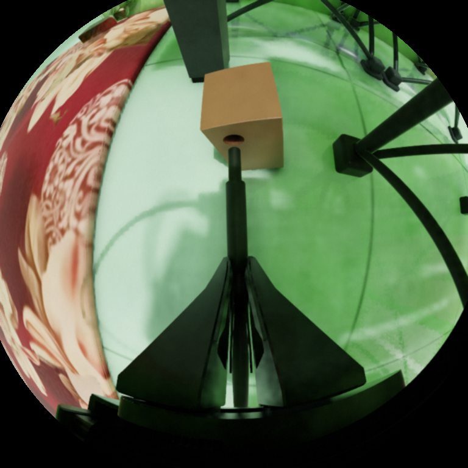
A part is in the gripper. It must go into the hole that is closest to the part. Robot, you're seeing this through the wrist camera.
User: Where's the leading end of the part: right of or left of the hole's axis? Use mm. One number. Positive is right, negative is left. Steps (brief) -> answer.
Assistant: Leading end at (234, 149), hole at (233, 140)
Gap along the axis ≈ 3.8 mm
Pushed straight in, it lands at (234, 144)
Its miss has a component of 0.2 px right
Scale that way ≈ 1.63 px/mm
Offset = 0.2 / 1.63 = 0.1 mm
Answer: 0.1

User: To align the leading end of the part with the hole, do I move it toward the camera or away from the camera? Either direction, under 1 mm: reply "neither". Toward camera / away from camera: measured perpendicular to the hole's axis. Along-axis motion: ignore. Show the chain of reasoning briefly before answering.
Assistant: Leading end at (234, 149), hole at (233, 140)
Gap along the axis ≈ 3.8 mm
Pushed straight in, it lands at (234, 144)
Its miss has a component of 4.3 px away from the camera
Scale that way ≈ 0.78 px/mm
Offset = 4.3 / 0.78 = 5.5 mm
Answer: Toward

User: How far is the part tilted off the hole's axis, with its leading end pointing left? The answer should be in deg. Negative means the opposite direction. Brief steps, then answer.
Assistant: Leading end at (234, 149)
50 mm back along its center line: (236, 229)
If it were straight, that would be at (236, 229)
The difference has a component of 0.4 px right
At about 1.77 px/mm, that's 0.4 / 1.77 = 0.2 mm
Its rear end leans asin(0.2 / 50) = 0° that way
Answer: 0

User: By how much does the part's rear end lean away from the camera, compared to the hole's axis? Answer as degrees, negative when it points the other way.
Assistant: -2

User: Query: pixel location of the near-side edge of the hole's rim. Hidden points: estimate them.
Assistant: (233, 134)

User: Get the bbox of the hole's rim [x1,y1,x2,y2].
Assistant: [223, 134, 244, 145]

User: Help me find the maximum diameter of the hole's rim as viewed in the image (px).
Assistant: 21

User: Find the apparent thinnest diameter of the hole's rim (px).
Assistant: 11

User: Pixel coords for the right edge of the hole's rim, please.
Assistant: (244, 139)

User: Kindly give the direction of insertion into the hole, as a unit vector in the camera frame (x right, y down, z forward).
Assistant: [-0.02, -1.00, 0.01]

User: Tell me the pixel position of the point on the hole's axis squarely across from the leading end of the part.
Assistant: (233, 145)
